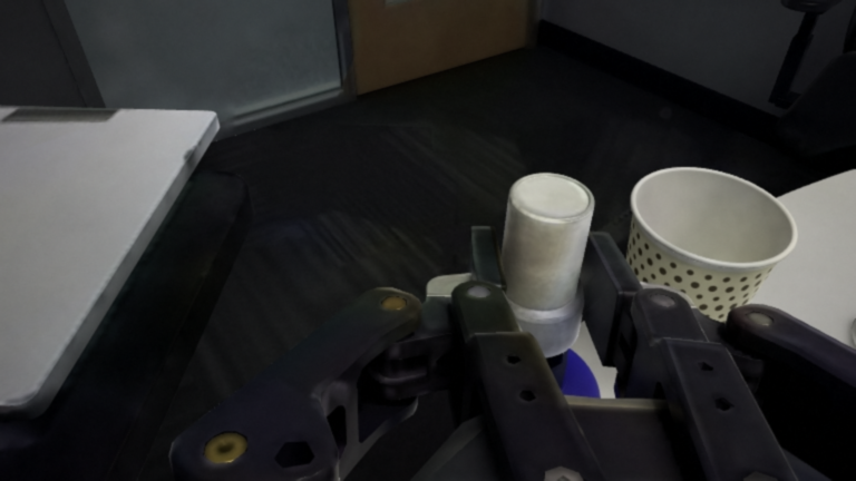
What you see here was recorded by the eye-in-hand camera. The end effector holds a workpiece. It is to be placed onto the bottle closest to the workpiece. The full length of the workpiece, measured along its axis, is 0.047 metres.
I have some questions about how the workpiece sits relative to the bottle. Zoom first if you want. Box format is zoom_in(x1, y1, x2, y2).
zoom_in(330, 90, 700, 460)
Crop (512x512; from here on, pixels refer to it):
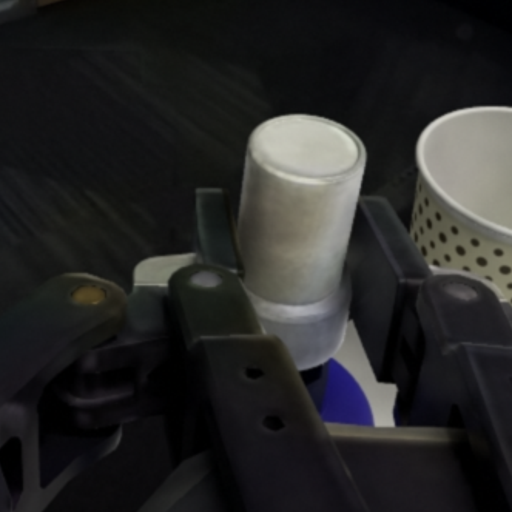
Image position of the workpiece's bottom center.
[277, 320]
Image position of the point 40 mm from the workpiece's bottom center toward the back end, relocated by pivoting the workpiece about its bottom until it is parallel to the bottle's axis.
[299, 174]
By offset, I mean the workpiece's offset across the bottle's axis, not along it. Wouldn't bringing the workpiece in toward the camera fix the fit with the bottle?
No
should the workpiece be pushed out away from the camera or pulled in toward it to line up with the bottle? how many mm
pushed out away from the camera, 7 mm
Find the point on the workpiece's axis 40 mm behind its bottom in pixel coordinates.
[302, 175]
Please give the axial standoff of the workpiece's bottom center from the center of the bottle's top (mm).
20 mm
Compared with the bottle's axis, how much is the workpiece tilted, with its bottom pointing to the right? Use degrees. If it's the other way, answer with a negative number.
-0.9
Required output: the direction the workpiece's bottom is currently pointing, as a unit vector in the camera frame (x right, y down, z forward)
[-0.01, 0.77, 0.64]
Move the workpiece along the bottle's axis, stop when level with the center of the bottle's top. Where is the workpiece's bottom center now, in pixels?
[268, 378]
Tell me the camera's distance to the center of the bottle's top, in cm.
20.2 cm
